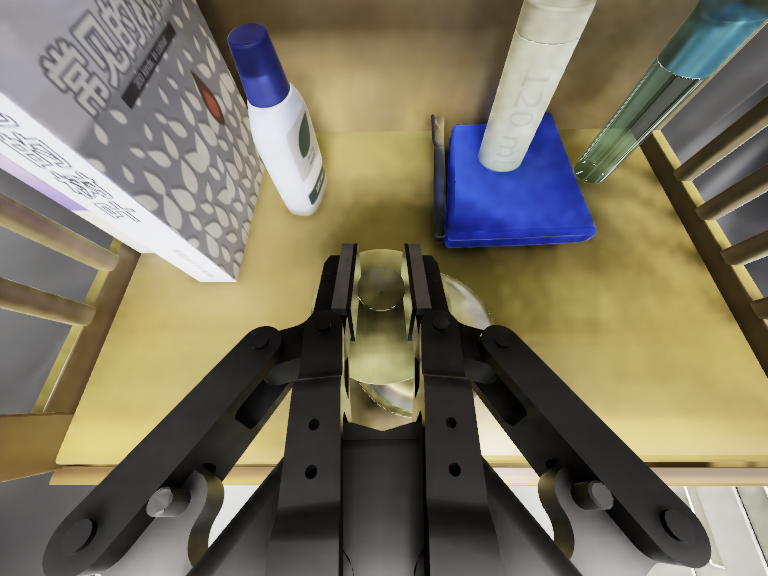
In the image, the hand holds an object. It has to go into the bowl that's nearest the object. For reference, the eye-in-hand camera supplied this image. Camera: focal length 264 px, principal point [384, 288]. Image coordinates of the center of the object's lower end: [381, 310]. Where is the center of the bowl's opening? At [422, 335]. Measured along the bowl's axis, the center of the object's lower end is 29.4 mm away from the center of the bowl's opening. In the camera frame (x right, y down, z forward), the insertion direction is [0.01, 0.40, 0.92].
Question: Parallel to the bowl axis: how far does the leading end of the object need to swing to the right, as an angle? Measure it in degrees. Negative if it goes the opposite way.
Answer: 1
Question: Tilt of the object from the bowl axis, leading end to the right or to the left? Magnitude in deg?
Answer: 1° left
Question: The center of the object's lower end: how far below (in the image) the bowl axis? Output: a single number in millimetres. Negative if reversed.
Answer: -7
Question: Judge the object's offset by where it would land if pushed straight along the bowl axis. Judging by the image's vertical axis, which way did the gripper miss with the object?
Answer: Up
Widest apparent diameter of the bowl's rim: 139 px
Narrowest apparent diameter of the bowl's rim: 130 px
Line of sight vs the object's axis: 20°
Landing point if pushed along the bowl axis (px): [382, 324]
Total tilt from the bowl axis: 1°
